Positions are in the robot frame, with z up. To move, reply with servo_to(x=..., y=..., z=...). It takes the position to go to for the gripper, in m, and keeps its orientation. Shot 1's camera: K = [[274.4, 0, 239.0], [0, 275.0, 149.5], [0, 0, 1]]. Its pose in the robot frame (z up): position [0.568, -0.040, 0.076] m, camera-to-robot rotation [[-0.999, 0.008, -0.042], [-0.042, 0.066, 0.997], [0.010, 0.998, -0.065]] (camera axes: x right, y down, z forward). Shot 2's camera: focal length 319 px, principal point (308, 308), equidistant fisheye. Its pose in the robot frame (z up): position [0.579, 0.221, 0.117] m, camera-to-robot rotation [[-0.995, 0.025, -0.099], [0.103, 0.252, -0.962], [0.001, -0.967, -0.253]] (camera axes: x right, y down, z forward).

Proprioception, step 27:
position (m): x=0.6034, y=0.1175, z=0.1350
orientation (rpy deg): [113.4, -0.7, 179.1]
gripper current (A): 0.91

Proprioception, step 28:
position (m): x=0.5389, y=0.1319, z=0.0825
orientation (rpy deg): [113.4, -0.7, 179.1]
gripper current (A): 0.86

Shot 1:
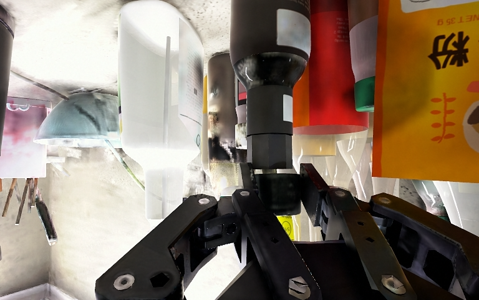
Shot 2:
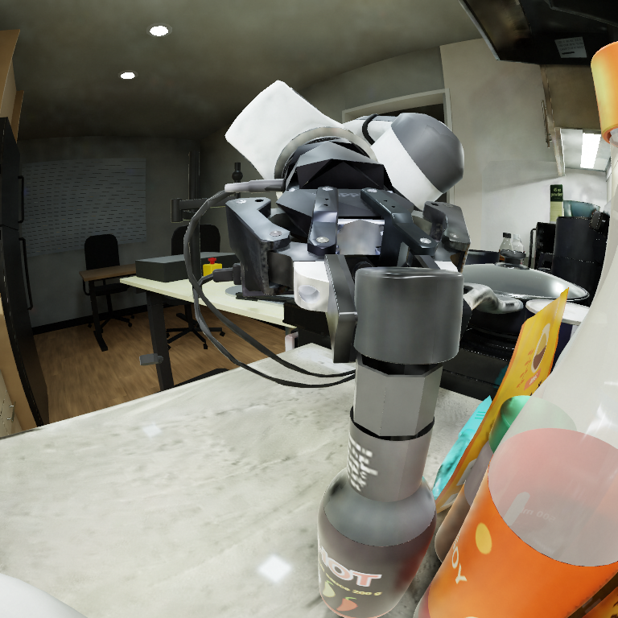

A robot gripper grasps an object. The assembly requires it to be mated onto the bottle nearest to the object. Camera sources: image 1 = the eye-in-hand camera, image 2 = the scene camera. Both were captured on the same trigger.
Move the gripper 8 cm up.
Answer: servo_to(x=0.5389, y=0.1319, z=0.1625)
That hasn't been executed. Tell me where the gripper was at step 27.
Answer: x=0.6034, y=0.1175, z=0.1350
